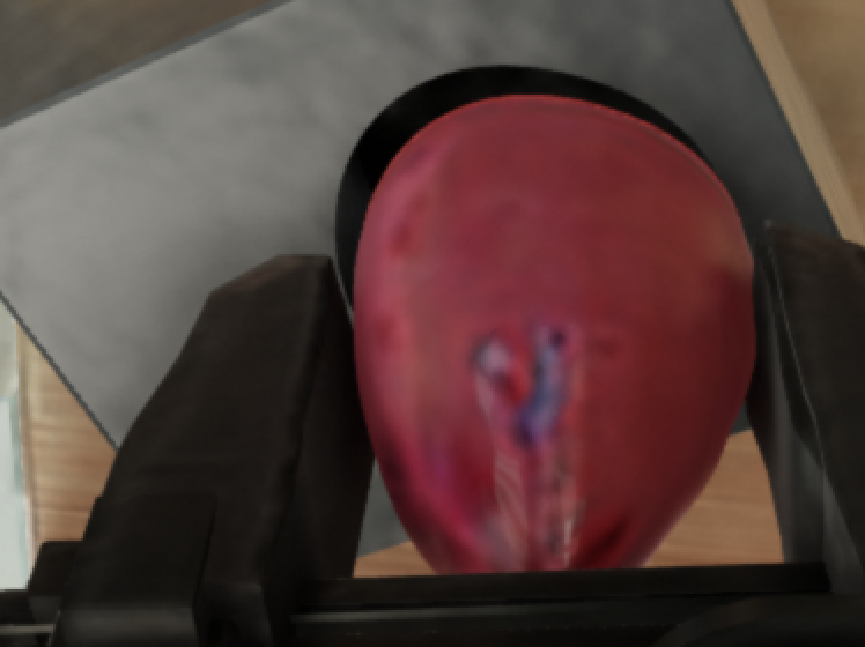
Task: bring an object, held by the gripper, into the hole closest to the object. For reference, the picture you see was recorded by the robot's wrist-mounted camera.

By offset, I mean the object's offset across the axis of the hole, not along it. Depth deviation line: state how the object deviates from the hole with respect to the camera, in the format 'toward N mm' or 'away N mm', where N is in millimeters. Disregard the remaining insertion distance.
away 2 mm

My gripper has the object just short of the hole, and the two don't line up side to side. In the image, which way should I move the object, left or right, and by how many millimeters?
Left, 2 mm

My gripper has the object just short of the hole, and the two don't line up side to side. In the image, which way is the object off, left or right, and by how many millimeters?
Right, 2 mm

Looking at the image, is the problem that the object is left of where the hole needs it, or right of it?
It's right of it.

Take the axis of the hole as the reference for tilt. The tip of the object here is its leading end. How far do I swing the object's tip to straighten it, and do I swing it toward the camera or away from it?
4°, toward the camera
